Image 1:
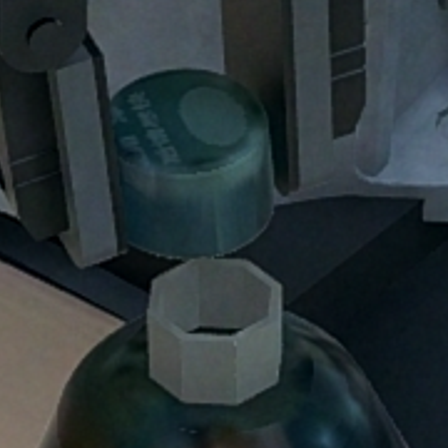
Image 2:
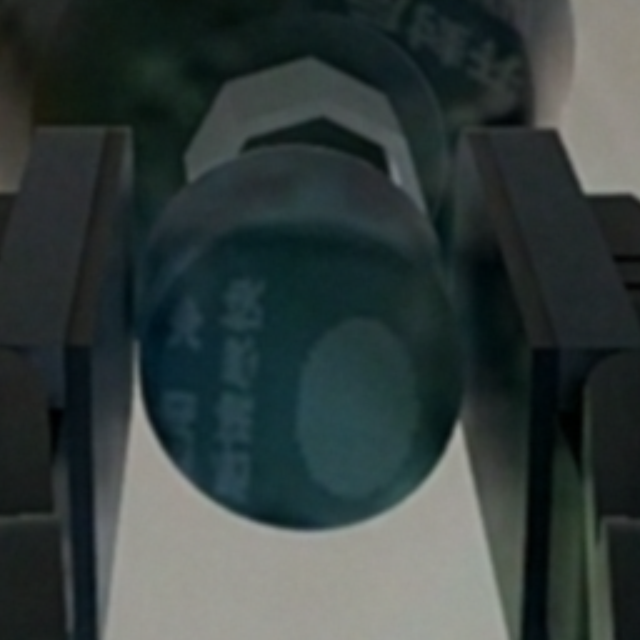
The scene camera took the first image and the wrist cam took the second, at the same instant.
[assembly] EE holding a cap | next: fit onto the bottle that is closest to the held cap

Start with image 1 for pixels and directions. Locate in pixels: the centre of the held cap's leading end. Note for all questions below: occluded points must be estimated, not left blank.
[191, 206]

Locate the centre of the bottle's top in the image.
[214, 299]

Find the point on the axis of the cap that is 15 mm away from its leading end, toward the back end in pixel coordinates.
[183, 121]

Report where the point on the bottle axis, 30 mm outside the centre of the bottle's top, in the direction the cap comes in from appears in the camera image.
[209, 128]

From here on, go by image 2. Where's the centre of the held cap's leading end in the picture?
[293, 296]

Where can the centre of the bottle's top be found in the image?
[310, 211]

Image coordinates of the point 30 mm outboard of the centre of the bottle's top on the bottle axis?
[354, 364]

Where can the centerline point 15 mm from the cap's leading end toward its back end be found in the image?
[302, 385]

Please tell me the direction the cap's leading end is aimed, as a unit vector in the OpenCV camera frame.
[0.00, -0.26, 0.97]

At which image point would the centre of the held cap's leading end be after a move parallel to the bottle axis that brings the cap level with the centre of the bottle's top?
[273, 213]

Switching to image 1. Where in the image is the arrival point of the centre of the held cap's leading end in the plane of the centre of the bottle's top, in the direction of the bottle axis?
[194, 305]

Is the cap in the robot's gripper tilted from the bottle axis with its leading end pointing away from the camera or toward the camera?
Away

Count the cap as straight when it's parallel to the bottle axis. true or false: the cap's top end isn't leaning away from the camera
true

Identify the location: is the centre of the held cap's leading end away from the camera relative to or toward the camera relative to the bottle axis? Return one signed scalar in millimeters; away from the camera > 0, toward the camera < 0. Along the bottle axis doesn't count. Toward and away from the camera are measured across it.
-1.2

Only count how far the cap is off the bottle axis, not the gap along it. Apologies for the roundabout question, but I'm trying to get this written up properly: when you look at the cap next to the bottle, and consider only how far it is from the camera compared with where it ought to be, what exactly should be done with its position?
Move it farther from the camera
